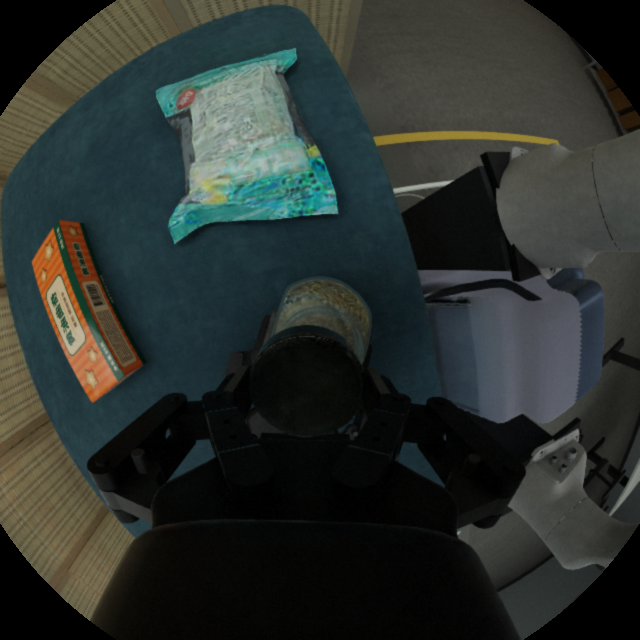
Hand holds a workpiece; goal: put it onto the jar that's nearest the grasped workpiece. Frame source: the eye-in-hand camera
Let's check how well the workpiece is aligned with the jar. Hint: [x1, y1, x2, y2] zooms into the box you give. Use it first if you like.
[230, 300, 410, 480]
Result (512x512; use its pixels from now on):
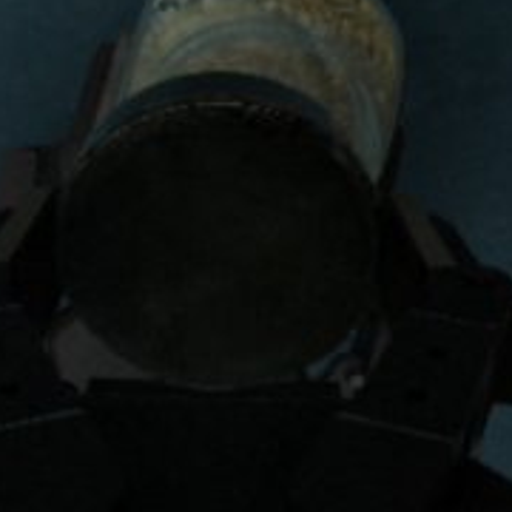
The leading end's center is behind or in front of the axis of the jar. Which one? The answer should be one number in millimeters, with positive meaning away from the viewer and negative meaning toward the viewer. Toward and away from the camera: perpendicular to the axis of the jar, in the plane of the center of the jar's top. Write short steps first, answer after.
Leading end at (221, 219), jar at (255, 151)
Gap along the axis ≈ 22.7 mm
Pushed straight on, it lands at (222, 182)
Its miss has a component of 29.9 px away from the viewer
Scale that way ≈ 3.97 px/mm
Offset = 29.9 / 3.97 = 7.5 mm
=> 7.5
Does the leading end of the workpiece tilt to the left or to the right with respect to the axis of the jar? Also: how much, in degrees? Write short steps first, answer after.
Leading end at (221, 219)
10 mm back along its center line: (220, 242)
If it were straight, that would be at (220, 238)
The difference has a component of 0.4 px to the left
At about 5.06 px/mm, that's 0.4 / 5.06 = 0.1 mm
Its tail end leans asin(0.1 / 10) = 1° that way, so its leading end points to the right
=> right, 1°
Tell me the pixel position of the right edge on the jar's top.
(381, 147)
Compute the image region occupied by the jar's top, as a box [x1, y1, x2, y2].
[129, 25, 381, 266]
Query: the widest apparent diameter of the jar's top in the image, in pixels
253 px
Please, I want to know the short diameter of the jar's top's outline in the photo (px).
239 px
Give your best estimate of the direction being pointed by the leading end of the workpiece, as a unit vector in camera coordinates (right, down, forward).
[-0.03, -0.25, 0.97]
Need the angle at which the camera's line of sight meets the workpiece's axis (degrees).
27°
